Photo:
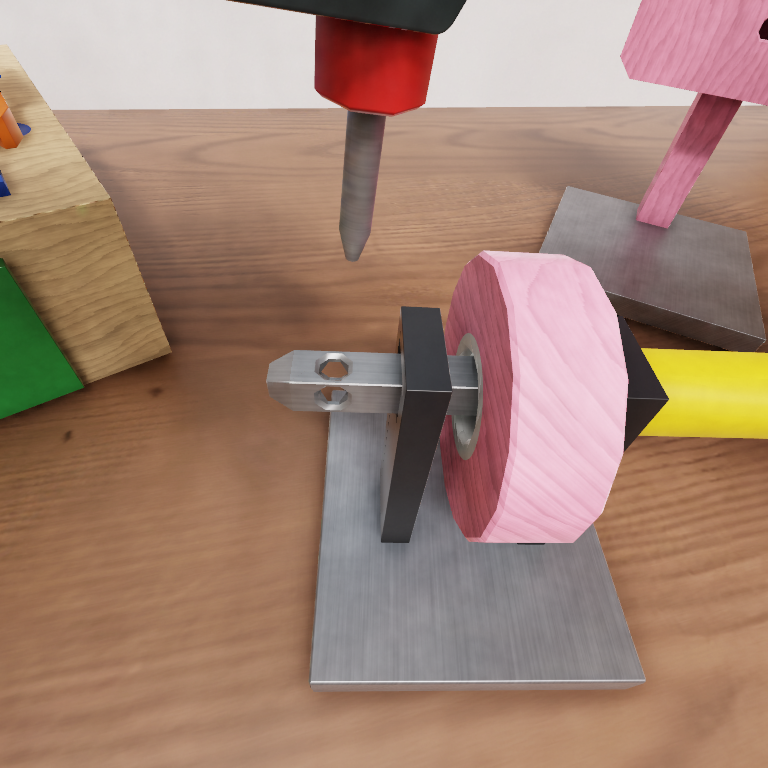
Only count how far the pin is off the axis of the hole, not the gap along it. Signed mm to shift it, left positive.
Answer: 3.7 mm
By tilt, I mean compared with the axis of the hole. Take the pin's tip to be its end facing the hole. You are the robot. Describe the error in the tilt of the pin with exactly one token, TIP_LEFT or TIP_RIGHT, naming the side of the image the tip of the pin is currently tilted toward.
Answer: TIP_LEFT
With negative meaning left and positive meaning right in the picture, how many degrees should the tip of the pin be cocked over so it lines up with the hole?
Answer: 4°
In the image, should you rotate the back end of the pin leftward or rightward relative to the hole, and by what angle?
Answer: Leftward, 4°
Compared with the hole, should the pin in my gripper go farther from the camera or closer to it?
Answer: It should go farther from the camera.
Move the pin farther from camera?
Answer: Yes
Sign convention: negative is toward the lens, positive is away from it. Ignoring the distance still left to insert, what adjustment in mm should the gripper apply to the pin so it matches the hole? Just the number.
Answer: 2.3
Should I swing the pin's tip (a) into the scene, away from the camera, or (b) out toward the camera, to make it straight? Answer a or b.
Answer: b
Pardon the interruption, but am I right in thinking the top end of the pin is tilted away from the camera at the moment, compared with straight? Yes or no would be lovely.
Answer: No
